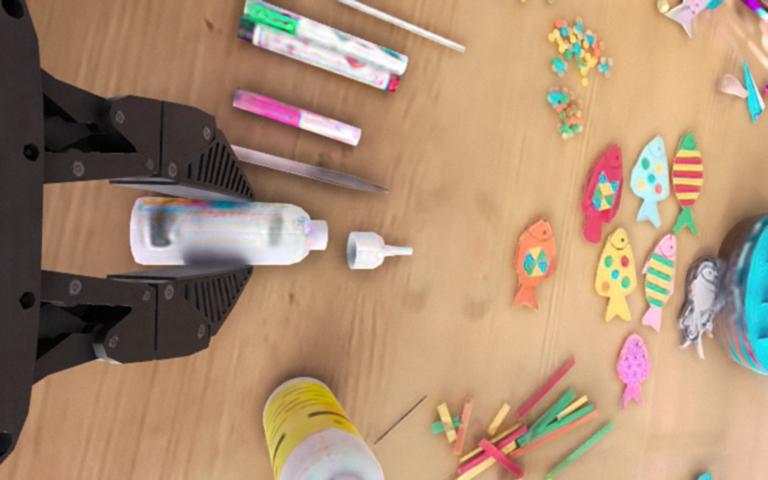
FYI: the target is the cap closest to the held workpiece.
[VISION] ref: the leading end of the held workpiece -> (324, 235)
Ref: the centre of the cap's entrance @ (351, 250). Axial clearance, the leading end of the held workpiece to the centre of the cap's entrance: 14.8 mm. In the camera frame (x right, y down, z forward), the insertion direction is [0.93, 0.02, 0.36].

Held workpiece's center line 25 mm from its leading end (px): (275, 234)
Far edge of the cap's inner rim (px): (347, 249)
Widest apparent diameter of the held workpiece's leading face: 29 px
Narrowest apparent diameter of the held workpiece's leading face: 7 px
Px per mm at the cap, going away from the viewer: 0.5
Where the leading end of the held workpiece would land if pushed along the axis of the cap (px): (351, 235)
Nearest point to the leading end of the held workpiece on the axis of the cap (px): (324, 249)
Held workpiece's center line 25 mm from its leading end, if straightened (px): (275, 233)
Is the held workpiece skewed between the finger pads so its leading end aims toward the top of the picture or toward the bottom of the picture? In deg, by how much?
0°
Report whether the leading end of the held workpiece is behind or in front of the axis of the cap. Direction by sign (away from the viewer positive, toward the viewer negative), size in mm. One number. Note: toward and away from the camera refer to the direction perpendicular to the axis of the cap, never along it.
2
